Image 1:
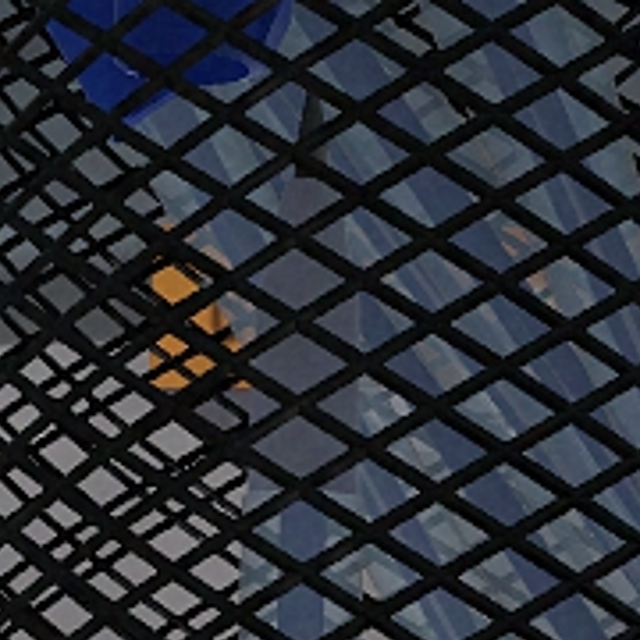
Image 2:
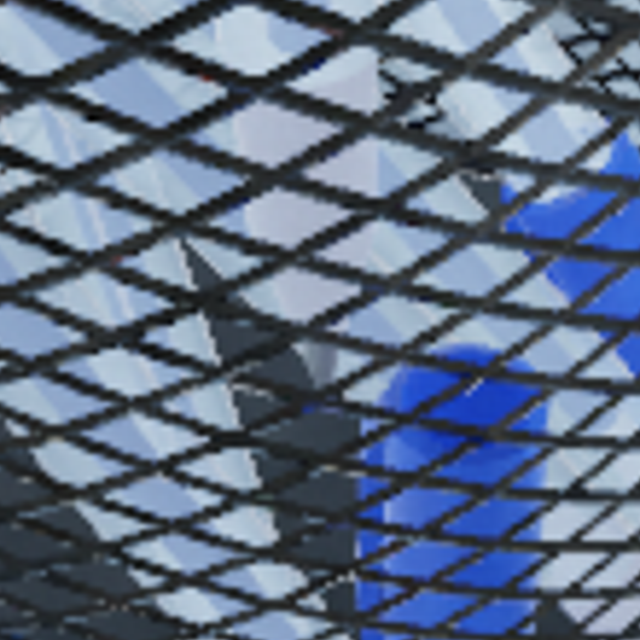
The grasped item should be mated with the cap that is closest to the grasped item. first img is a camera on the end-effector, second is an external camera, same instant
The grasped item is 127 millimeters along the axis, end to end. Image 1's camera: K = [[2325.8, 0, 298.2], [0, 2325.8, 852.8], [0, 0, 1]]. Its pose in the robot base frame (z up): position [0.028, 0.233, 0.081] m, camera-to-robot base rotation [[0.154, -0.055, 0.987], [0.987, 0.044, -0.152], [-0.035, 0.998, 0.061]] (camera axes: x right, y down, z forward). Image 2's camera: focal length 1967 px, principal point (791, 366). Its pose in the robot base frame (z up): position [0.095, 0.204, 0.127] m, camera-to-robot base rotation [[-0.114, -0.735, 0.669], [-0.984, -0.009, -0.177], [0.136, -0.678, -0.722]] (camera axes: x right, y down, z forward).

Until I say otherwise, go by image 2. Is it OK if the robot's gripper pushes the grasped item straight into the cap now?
Not yet. Move the grasped item 7.9 mm to the right. Then slide it straight in.

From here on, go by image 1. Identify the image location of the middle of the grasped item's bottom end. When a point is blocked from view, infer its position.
(313, 84)

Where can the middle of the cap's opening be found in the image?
(189, 67)

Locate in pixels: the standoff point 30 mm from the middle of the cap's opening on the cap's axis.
(173, 557)

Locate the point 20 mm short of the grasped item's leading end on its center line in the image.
(305, 415)

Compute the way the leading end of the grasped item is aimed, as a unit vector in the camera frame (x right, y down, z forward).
[0.03, -1.00, -0.06]

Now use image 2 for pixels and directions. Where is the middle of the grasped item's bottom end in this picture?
(324, 394)

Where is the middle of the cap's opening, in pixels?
(468, 399)

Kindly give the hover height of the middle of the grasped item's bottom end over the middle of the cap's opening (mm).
1.2

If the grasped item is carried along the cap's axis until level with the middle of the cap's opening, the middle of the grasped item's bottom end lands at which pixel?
(325, 408)

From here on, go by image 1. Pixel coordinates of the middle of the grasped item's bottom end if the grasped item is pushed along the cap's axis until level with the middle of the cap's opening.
(314, 63)
